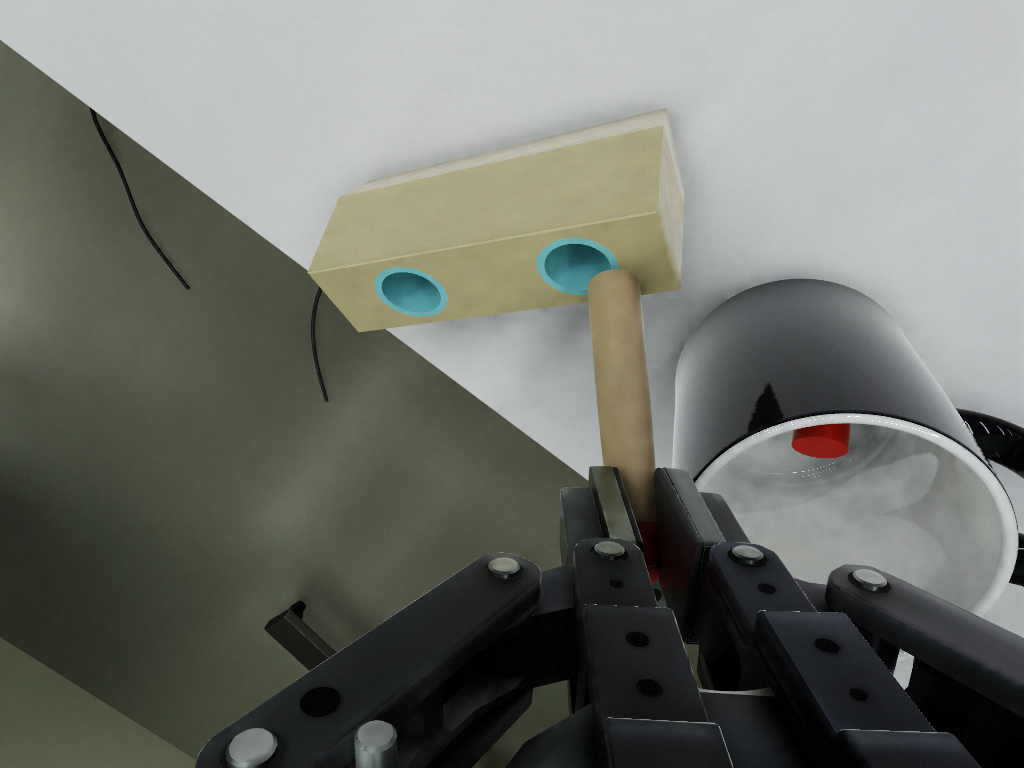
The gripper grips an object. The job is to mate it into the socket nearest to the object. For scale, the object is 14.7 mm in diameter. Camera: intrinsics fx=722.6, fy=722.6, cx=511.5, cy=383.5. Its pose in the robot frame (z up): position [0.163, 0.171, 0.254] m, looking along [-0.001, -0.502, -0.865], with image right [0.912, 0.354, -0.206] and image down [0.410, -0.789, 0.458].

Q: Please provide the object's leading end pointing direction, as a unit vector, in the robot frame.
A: [-0.33, 0.37, -0.87]
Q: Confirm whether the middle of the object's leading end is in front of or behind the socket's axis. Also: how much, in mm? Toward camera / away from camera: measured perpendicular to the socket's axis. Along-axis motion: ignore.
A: 4.3 mm behind
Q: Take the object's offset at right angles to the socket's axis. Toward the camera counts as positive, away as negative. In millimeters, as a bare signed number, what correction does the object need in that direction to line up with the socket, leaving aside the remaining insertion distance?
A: 4.3
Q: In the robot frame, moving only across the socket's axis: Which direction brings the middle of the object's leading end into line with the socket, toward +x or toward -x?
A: -x
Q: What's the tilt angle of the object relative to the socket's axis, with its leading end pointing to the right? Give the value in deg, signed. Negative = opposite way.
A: -8
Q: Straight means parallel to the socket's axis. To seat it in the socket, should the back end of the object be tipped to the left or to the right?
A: left
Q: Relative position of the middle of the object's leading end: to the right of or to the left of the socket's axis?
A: Right
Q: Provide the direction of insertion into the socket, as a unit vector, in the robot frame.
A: [-0.19, 0.43, -0.88]
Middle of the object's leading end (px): x=613, y=287
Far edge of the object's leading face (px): x=610, y=304
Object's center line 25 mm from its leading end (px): x=619, y=358
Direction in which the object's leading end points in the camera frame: [0.01, -0.82, 0.57]
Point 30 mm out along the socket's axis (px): x=564, y=353
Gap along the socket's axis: 1.9 mm
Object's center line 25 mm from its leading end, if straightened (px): x=605, y=358
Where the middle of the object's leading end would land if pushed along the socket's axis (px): x=613, y=282
